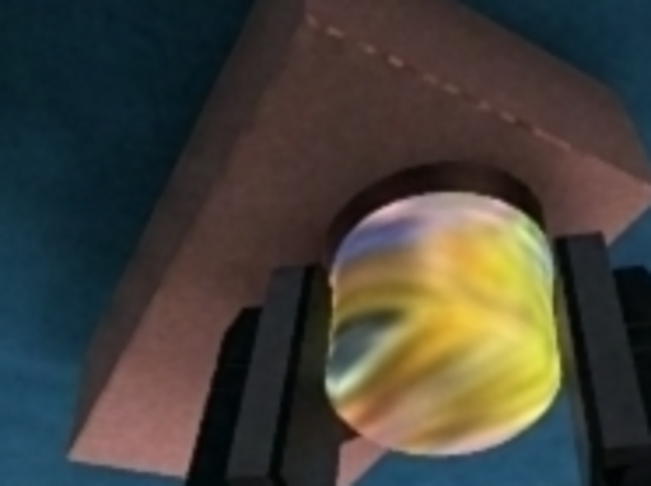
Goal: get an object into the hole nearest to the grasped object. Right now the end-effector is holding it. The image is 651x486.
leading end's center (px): (442, 277)
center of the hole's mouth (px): (434, 249)
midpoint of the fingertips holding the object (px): (443, 320)
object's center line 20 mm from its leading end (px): (444, 376)
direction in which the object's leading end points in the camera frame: [-0.01, -0.75, 0.67]
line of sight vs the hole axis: 46.8°
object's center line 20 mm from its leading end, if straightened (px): (462, 381)
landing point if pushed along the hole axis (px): (436, 249)

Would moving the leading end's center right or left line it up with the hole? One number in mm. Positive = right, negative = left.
0

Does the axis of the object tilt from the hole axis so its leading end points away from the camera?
yes

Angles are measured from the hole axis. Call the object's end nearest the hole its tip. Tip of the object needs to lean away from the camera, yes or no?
No

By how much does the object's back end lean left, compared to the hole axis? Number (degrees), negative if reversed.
6.8

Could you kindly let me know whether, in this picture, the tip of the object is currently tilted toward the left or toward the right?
The tip is tilted toward the right.

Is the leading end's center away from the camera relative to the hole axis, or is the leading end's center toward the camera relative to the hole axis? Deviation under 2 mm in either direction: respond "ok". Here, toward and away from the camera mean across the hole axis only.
ok
